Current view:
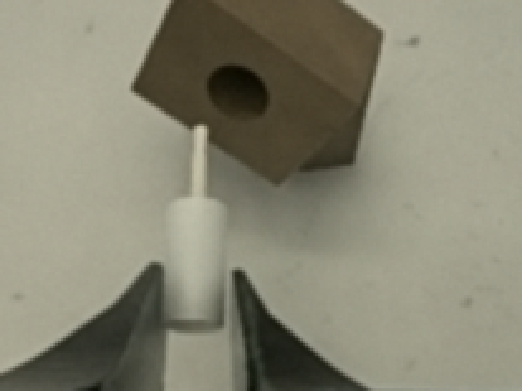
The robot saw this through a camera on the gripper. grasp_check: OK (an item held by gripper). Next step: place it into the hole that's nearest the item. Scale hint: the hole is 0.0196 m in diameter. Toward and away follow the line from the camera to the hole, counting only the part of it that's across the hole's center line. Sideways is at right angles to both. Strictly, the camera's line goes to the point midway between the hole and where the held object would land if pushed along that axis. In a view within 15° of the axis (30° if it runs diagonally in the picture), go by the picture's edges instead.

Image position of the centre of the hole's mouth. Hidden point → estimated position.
(237, 93)
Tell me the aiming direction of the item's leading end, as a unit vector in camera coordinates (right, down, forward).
[0.01, -0.95, 0.31]
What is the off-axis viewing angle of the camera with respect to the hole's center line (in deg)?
40.7 degrees
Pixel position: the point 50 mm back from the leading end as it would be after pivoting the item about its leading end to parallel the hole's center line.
(122, 265)
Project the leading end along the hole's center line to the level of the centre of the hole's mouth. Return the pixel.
(225, 82)
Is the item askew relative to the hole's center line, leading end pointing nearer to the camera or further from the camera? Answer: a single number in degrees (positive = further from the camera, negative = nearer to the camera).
-10.7
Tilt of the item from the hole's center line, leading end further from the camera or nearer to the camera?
Nearer
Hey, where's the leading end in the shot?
(200, 126)
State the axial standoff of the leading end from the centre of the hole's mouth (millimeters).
20.6 mm
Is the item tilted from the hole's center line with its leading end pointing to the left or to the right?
Left
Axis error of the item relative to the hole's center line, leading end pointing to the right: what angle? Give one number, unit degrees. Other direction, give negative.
-23.2
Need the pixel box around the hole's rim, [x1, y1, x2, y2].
[206, 64, 269, 120]
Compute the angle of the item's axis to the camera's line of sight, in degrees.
58.5 degrees
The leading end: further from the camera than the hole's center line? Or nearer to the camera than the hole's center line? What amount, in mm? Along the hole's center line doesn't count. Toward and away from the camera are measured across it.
Nearer, 1.3 mm
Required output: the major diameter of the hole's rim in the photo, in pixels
67 px
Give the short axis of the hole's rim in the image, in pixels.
51 px
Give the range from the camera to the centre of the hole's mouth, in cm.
17.7 cm
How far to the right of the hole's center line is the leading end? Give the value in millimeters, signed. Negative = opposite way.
-4.8
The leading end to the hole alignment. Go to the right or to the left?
Right
